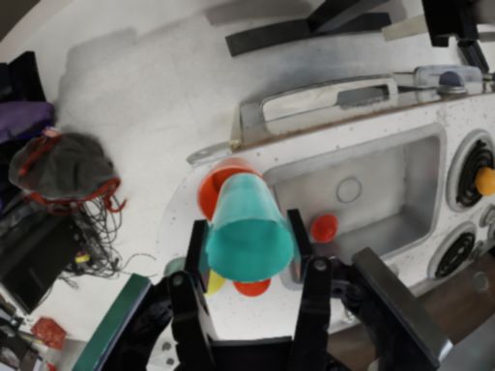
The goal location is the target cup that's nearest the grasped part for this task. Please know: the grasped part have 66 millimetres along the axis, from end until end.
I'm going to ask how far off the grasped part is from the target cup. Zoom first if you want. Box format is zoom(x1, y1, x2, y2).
zoom(150, 130, 330, 310)
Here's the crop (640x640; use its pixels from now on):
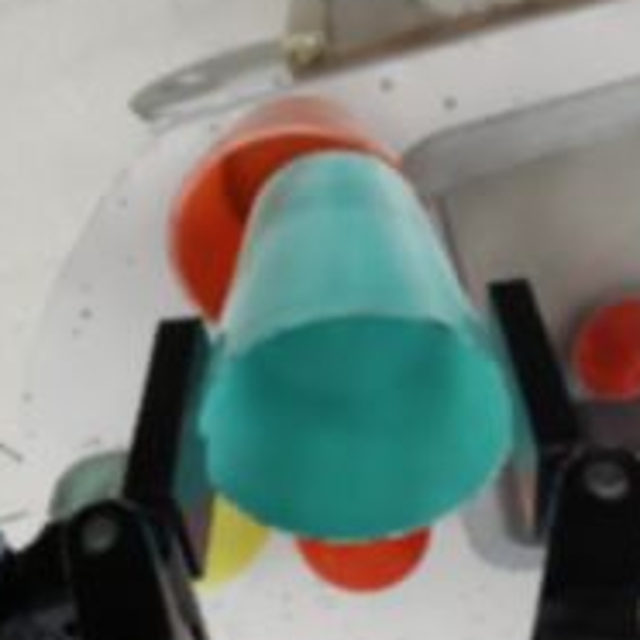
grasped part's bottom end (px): (335, 226)
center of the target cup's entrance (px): (298, 249)
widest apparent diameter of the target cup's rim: 244 px
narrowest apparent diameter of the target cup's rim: 214 px
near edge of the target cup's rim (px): (295, 133)
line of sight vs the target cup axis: 28°
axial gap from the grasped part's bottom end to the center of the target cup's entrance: 1.1 mm
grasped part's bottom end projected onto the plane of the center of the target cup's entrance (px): (335, 224)
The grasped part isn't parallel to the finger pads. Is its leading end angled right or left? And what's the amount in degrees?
left, 2°
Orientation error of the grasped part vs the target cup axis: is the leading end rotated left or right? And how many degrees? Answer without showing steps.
left, 1°
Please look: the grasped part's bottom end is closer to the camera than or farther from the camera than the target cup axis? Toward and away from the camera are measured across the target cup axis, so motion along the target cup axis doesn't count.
closer
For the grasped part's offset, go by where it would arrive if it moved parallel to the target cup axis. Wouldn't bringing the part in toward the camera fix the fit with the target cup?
No
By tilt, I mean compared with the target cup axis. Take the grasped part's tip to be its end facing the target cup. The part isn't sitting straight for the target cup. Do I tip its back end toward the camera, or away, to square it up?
Toward
